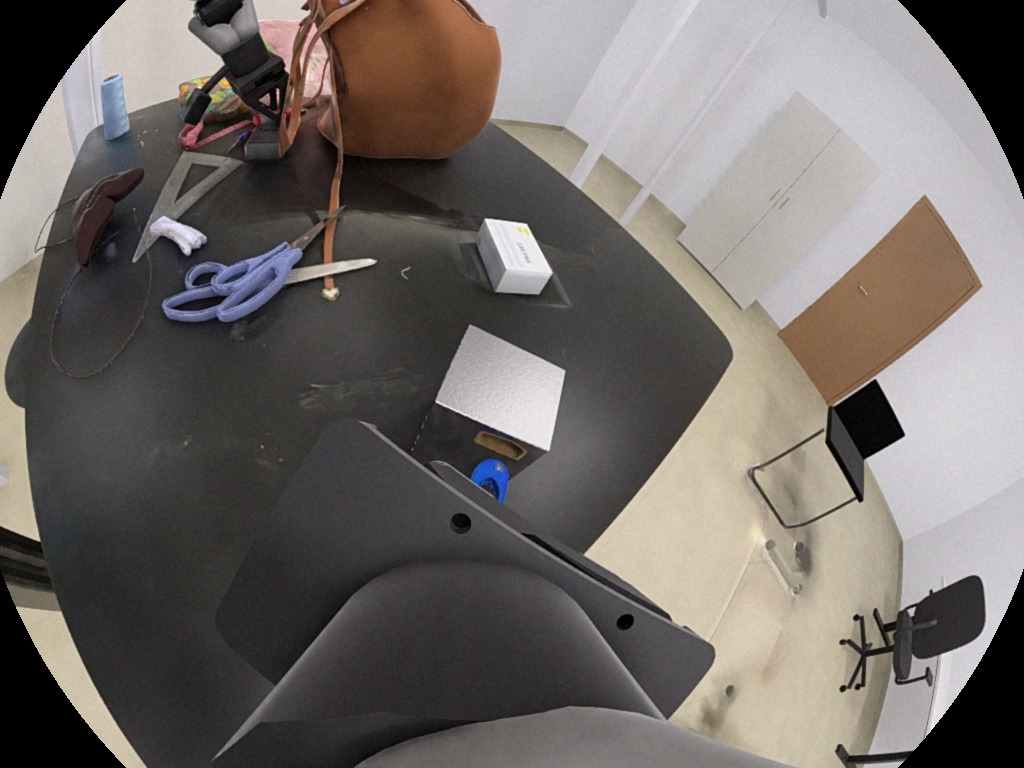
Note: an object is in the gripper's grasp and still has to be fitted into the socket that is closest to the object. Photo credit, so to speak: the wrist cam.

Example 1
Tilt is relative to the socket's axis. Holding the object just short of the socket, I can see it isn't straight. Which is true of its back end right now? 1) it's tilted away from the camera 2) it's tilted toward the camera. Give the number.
2

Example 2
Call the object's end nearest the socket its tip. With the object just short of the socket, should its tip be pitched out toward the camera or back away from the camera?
Out toward the camera

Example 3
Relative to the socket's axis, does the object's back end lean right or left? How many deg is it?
1° left
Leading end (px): (495, 462)
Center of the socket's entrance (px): (501, 445)
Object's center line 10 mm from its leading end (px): (490, 479)
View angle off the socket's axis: 62°
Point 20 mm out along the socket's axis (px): (491, 478)
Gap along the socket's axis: 10.6 mm
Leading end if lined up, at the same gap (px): (496, 462)
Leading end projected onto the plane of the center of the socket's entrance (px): (500, 445)
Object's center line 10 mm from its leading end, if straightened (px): (490, 479)
